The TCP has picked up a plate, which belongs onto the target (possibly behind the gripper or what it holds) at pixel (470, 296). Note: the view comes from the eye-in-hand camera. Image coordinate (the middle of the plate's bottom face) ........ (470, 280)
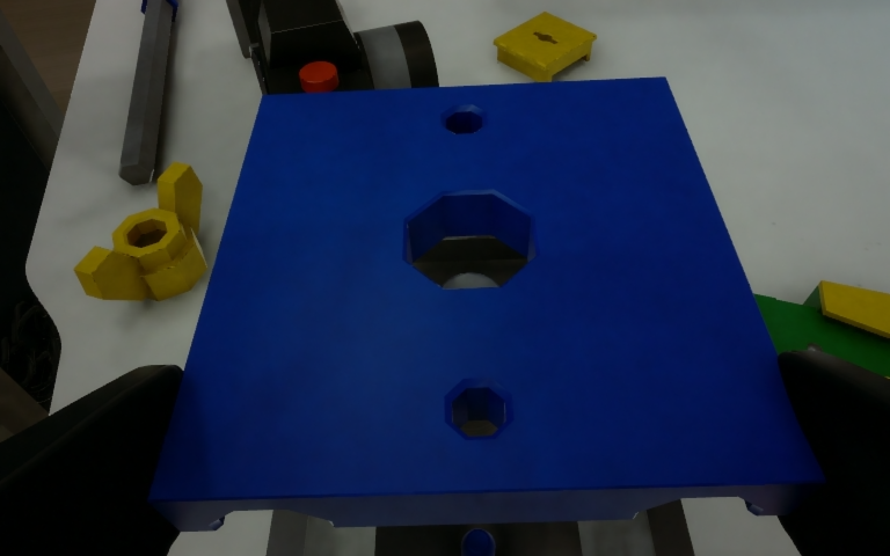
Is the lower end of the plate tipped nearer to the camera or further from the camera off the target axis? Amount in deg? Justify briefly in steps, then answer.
Lower end at (470, 280)
10 mm back along its center line: (470, 245)
If it were straight, that would be at (470, 244)
The difference has a component of 0.4 px nearer to the camera
At about 4.17 px/mm, that's 0.4 / 4.17 = 0.1 mm
Its tail end leans asin(0.1 / 10) = 1° that way, so its lower end points further from the camera
So: further, 1°

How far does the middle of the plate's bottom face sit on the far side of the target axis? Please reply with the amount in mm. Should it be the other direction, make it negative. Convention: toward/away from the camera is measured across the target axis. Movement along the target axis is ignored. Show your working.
Lower end at (470, 280), target at (470, 296)
Gap along the axis ≈ 2.2 mm
Pushed straight on, it lands at (471, 288)
Its miss has a component of 8.0 px further from the camera
Scale that way ≈ 4.12 px/mm
Offset = 8.0 / 4.12 = 1.9 mm
So: 1.9

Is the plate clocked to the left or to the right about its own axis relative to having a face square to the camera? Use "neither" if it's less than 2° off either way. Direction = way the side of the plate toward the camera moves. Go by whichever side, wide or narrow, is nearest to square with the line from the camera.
neither

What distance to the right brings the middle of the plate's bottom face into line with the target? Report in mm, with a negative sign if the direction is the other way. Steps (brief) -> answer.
Lower end at (470, 280), target at (470, 296)
Gap along the axis ≈ 2.2 mm
Pushed straight on, it lands at (471, 288)
Its miss has a component of 1.0 px to the right
Scale that way ≈ 5.28 px/mm
Offset = 1.0 / 5.28 = 0.2 mm
So: -0.2

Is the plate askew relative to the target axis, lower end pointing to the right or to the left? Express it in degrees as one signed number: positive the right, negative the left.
0
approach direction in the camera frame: [0.04, 0.64, 0.77]
